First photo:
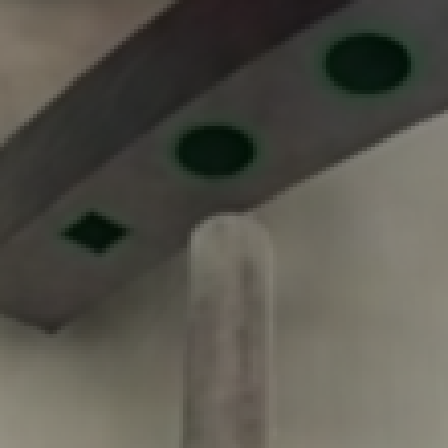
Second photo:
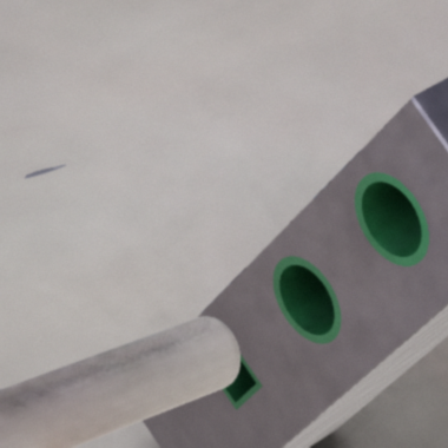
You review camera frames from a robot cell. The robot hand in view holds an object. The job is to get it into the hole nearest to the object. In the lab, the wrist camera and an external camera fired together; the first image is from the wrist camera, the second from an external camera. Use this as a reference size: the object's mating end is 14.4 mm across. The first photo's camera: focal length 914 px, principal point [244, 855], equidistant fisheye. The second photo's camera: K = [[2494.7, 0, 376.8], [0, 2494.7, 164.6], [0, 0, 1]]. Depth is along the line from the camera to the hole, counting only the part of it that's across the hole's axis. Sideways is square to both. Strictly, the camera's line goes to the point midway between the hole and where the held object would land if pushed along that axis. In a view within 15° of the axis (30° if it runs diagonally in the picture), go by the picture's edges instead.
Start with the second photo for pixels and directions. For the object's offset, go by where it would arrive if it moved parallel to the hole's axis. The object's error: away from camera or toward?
Toward the camera.

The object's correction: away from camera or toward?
Away from the camera.

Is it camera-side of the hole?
Yes.

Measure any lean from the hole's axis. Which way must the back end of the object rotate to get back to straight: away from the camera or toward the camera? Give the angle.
Away from the camera, 5°

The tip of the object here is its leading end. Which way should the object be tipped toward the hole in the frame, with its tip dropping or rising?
rising
